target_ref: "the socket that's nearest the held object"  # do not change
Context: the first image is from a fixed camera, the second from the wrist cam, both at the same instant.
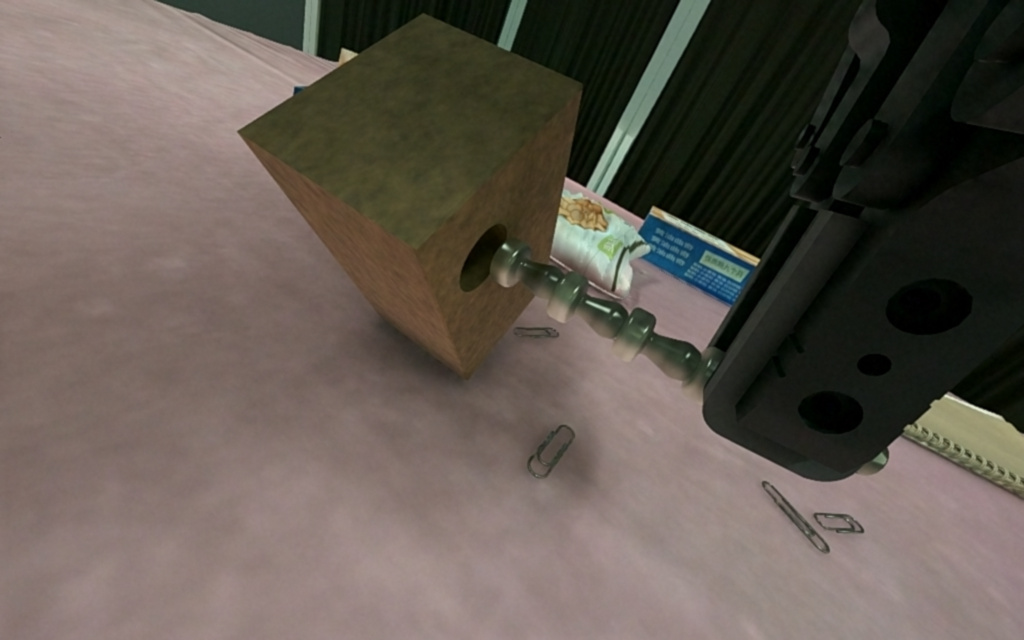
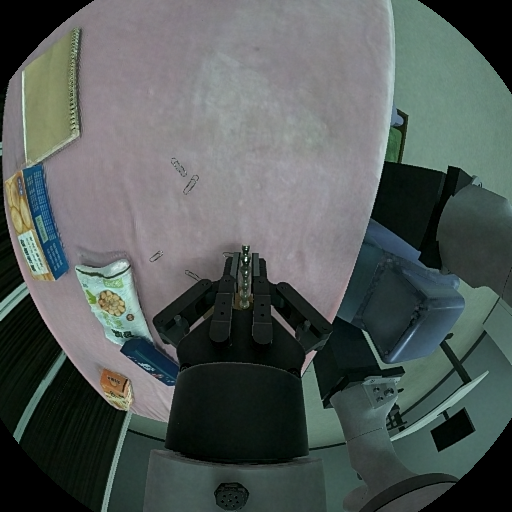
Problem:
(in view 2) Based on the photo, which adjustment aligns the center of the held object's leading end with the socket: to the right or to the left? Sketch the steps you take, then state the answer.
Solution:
Leading end at (244, 305), socket at (248, 306)
Gap along the axis ≈ 1.8 mm
Pushed straight in, it lands at (244, 306)
Its miss has a component of 4.6 px to the left
Scale that way ≈ 0.84 px/mm
Offset = 4.6 / 0.84 = 5.5 mm
Answer: Right
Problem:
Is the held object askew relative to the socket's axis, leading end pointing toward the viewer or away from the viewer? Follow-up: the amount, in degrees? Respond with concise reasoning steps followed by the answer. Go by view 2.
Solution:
If it were straight, the held object would be seen about 49° from end-on
It's seen about 46° from end-on
Its back end leans 49 - 46 = 3° toward the viewer, so its leading end points away from the viewer
Answer: 3° away
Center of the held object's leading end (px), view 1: (502, 257)
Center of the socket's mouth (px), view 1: (484, 259)
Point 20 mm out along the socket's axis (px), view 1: (556, 304)
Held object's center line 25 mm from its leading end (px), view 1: (593, 307)
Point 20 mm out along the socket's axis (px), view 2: (249, 293)
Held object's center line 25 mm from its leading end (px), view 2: (244, 289)
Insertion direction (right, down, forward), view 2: [-0.03, 0.89, 0.46]
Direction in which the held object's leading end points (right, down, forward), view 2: [-0.05, 0.86, 0.51]
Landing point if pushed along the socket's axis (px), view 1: (496, 254)
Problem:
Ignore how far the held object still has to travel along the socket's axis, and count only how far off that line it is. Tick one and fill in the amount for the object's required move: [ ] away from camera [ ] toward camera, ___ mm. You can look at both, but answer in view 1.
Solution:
Toward camera, 4.8 mm
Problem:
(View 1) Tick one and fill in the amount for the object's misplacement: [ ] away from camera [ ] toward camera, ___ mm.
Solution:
Away from camera, 4.8 mm
